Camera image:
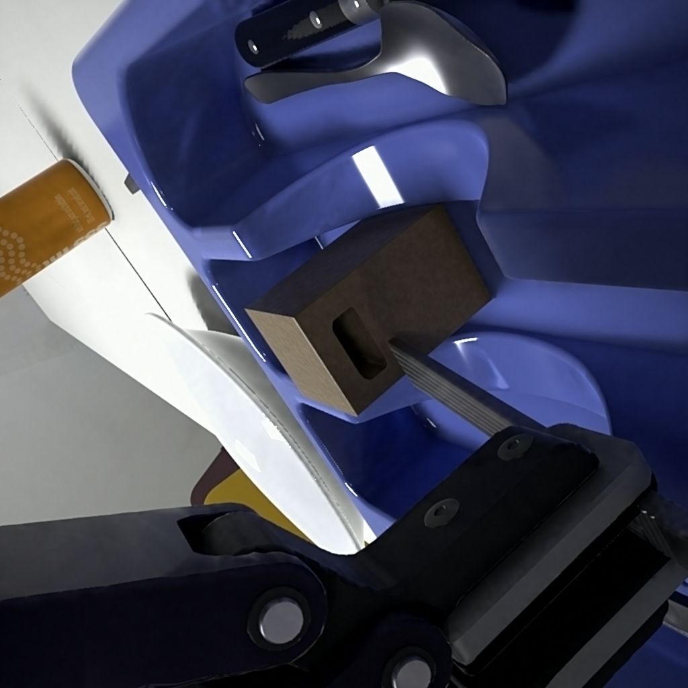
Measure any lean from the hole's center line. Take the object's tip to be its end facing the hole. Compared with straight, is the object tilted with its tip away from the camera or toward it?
It's tilted with its tip away from the camera.
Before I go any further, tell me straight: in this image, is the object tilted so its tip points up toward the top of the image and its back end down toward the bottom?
Yes
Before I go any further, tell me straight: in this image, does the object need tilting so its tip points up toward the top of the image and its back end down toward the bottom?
No
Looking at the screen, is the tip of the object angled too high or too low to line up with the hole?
Too high
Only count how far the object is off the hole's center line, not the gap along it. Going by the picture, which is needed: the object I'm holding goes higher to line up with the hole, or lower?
higher
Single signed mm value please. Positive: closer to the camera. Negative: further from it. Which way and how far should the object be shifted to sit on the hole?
8.6
